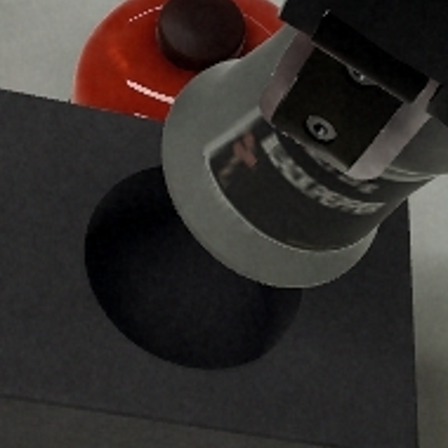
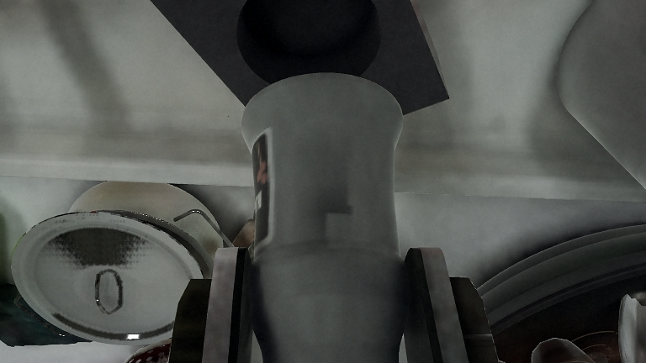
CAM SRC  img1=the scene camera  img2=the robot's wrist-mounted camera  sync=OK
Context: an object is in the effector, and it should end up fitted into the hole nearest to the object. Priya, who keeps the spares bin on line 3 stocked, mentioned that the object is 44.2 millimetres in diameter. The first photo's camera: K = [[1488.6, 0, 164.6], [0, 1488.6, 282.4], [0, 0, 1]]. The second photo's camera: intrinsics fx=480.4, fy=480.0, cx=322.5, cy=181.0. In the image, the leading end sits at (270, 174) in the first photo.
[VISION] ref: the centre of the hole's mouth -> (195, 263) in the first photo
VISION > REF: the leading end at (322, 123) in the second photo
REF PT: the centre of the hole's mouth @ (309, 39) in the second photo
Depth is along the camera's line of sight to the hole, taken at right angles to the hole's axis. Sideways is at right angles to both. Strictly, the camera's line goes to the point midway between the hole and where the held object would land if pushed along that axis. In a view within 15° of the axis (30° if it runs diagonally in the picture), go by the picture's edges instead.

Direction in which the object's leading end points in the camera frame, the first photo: [-0.42, 0.34, 0.84]
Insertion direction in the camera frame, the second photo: [-0.03, -0.80, 0.60]
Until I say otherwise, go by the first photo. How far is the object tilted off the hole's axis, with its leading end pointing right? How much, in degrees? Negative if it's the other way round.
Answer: -10
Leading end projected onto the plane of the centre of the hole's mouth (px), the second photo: (318, 45)
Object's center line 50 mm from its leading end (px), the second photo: (328, 304)
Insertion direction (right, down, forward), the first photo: [-0.28, 0.44, 0.85]
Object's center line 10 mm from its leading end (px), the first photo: (297, 151)
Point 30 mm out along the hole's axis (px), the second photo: (311, 106)
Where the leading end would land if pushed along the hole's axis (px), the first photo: (211, 260)
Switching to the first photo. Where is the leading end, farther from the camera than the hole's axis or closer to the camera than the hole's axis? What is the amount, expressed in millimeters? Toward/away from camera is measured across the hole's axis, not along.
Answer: Farther, 2.9 mm
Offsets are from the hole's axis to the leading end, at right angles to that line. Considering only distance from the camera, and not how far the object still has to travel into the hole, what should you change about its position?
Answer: Move it closer to the camera
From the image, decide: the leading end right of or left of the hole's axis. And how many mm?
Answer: Right, 2.2 mm
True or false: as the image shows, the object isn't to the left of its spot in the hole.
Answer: True
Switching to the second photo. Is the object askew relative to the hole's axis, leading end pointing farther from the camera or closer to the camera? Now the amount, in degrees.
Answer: Closer, 10°
